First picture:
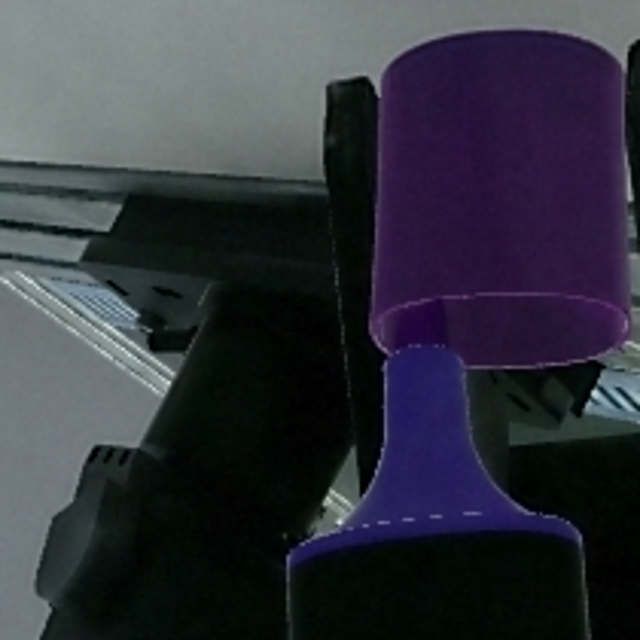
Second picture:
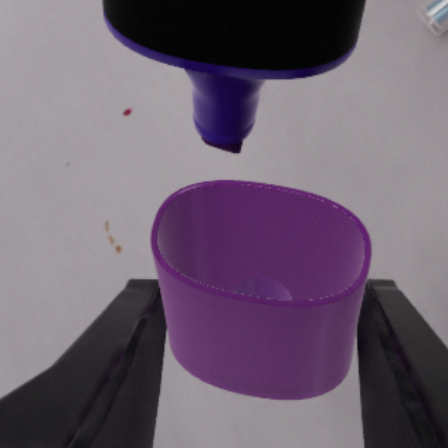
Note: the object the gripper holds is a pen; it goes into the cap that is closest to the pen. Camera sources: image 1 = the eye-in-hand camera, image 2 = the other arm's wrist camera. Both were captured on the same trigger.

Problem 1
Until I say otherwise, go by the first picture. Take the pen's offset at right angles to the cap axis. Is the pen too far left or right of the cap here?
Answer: left
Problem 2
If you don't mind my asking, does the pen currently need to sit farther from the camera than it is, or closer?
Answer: farther
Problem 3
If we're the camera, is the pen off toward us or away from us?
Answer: toward us
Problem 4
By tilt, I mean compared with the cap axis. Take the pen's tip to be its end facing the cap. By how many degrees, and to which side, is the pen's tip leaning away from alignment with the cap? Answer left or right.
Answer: 4.0 degrees, left
